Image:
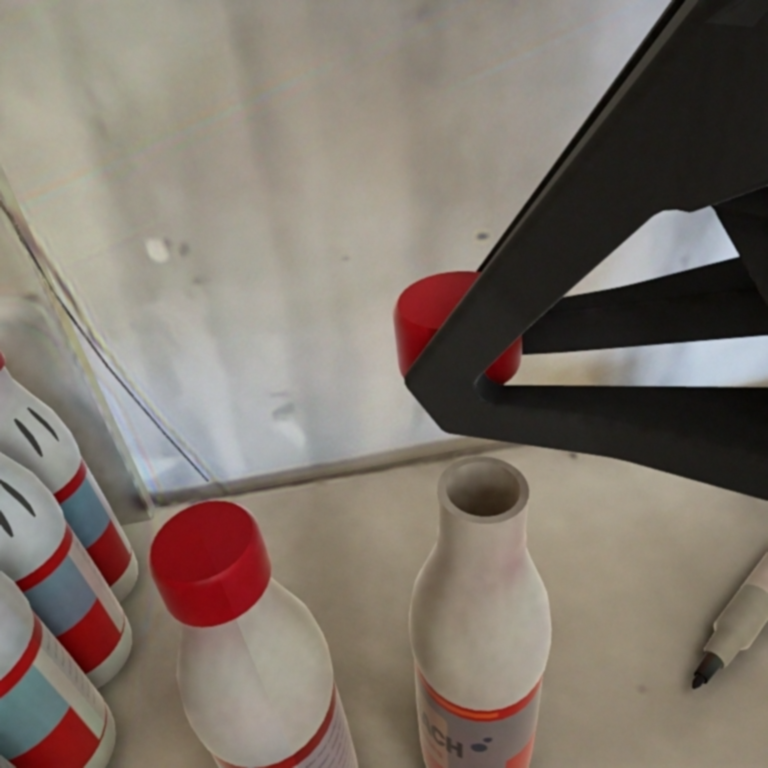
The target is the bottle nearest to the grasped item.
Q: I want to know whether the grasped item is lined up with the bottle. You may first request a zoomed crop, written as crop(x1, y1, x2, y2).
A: crop(280, 220, 670, 610)
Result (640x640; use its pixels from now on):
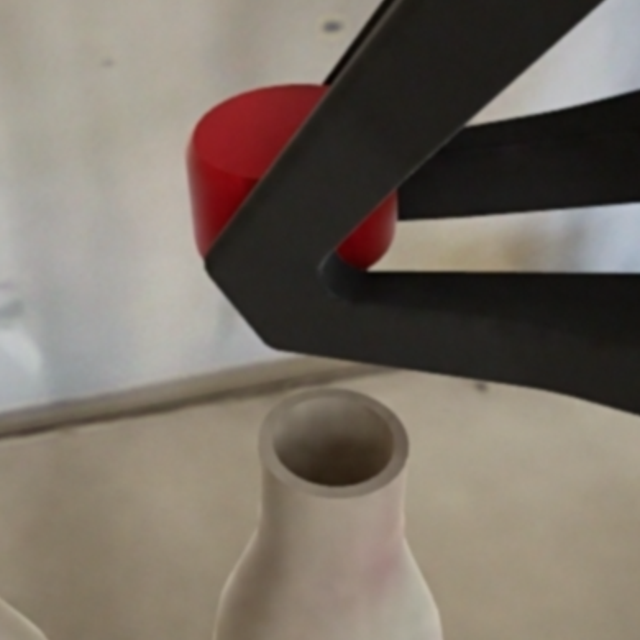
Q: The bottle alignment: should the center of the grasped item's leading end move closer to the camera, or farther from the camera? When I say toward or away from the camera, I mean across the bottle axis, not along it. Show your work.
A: Lower end at (293, 228), bottle at (332, 439)
Gap along the axis ≈ 33.6 mm
Pushed straight on, it lands at (294, 418)
Its miss has a component of 20.3 px farther from the camera
Scale that way ≈ 5.07 px/mm
Offset = 20.3 / 5.07 = 4.0 mm
=> closer
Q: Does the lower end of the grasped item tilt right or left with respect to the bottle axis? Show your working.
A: Lower end at (293, 228)
10 mm back along its center line: (289, 160)
If it were straight, that would be at (293, 159)
The difference has a component of 4.1 px left
At about 8.45 px/mm, that's 4.1 / 8.45 = 0.5 mm
Its tail end leans asin(0.5 / 10) = 3° that way, so its lower end points right
=> right
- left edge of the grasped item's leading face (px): (194, 231)
